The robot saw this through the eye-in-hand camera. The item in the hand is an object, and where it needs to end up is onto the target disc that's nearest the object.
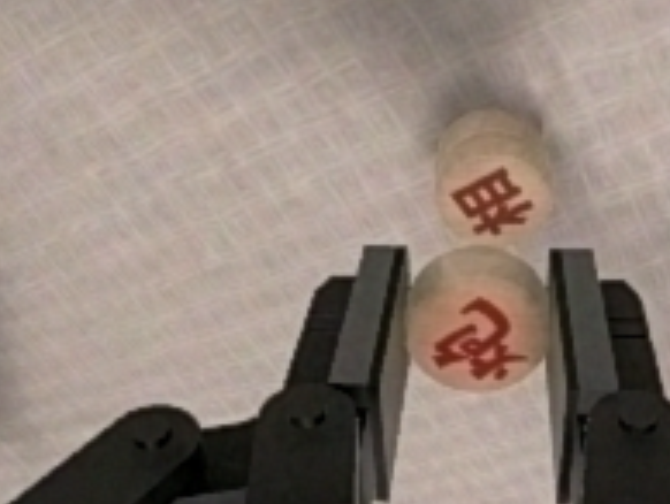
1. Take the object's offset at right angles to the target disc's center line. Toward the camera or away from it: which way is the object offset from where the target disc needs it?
Toward

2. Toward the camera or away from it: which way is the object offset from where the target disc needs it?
Toward

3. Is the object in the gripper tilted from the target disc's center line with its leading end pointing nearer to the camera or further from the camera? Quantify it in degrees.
further, 7.5 deg

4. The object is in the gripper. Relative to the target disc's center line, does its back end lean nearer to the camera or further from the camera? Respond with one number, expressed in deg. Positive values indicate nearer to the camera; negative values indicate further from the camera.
7.5

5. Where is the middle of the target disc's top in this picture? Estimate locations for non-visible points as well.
(493, 205)

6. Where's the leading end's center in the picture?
(478, 302)

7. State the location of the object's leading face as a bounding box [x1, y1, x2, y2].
[408, 242, 547, 357]

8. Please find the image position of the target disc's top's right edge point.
(551, 209)

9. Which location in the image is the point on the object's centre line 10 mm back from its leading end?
(477, 336)

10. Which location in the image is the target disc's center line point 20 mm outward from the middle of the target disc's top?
(490, 267)

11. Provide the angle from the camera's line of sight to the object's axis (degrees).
33.6 deg

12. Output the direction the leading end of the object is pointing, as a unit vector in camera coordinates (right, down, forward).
[0.03, -0.38, 0.92]

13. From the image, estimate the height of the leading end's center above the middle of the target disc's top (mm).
35.6 mm

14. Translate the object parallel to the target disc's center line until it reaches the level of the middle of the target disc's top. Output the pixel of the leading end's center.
(486, 185)
